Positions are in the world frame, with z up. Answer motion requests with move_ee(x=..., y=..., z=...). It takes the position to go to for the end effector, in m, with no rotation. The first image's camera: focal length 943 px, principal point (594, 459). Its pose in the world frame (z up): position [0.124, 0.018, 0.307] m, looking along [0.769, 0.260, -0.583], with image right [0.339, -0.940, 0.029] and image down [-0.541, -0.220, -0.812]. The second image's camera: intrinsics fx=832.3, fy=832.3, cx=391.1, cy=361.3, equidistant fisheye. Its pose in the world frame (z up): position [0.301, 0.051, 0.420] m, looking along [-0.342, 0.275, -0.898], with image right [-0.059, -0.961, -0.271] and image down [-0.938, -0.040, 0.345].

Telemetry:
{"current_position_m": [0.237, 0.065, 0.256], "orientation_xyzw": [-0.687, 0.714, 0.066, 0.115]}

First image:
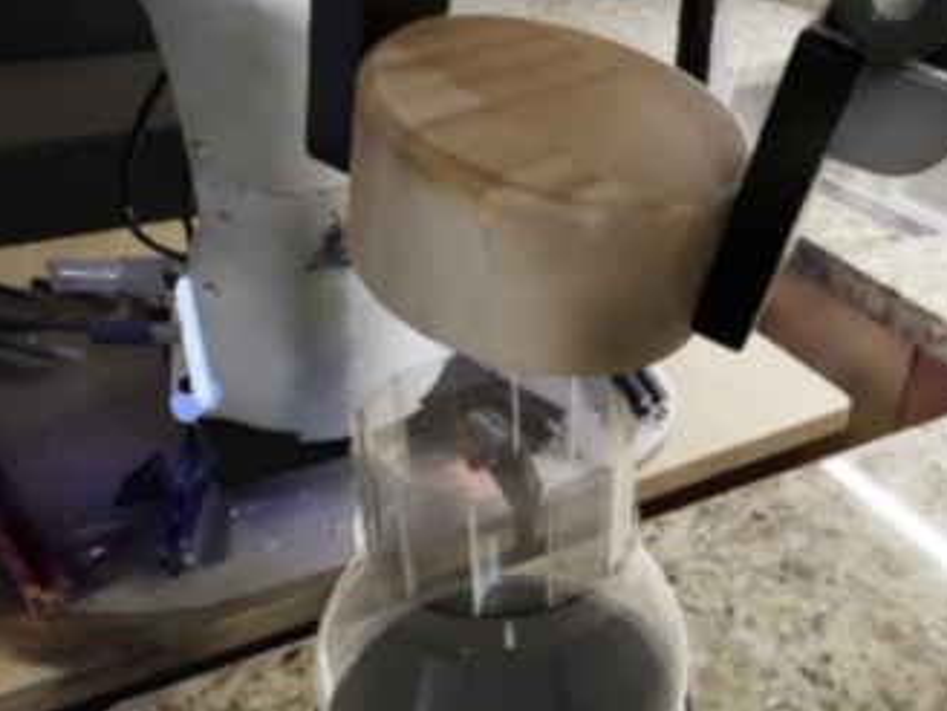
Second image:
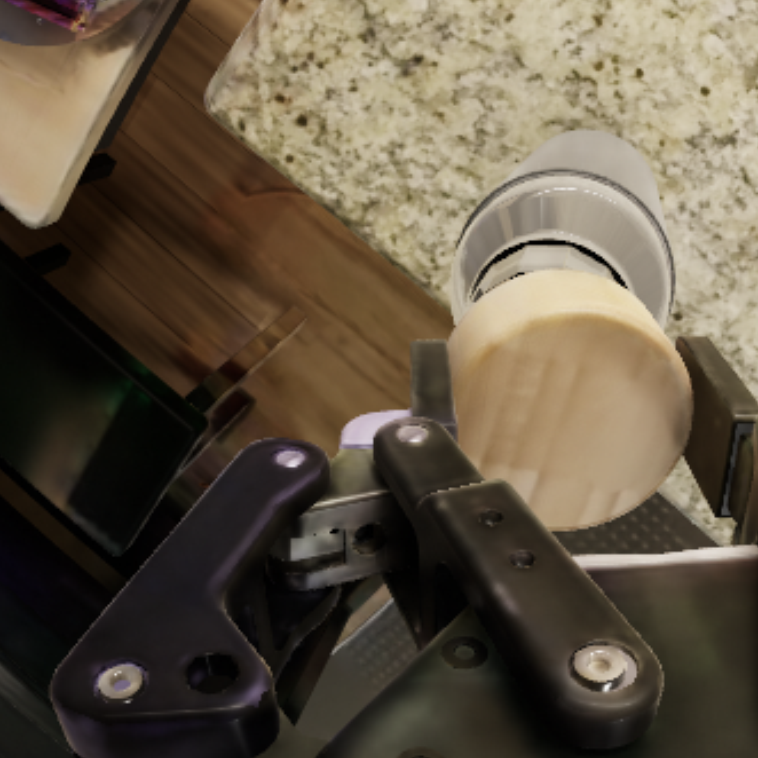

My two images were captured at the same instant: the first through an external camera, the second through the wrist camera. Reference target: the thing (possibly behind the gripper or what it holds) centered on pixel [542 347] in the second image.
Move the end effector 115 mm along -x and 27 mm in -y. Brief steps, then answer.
Now at [0.237, 0.065, 0.256]
Move by [-0.115, -0.027, 0.000]
x: 0.237 - 0.115 = 0.122
y: 0.065 - 0.027 = 0.038
z: 0.256 + 0.000 = 0.256
Answer: move_ee(x=0.122, y=0.038, z=0.256)
